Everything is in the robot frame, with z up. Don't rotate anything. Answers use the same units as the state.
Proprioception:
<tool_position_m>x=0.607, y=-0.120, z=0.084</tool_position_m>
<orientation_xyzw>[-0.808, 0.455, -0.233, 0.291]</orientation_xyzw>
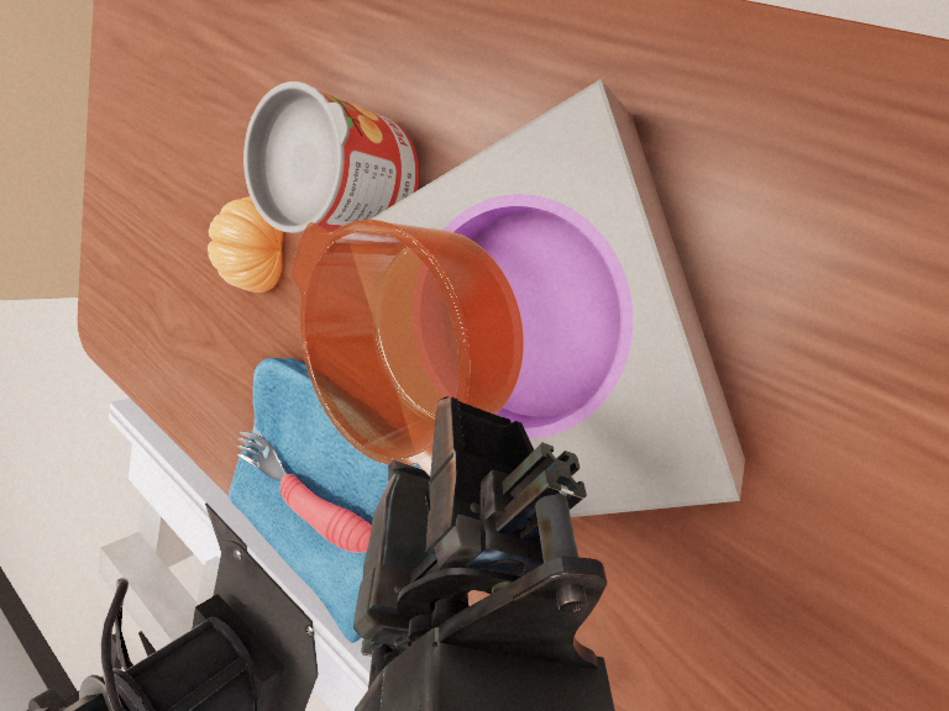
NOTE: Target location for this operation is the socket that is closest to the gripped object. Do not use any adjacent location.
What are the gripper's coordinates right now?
x=0.607, y=-0.120, z=0.084

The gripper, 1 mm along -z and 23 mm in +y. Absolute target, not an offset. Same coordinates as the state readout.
x=0.607, y=-0.097, z=0.083
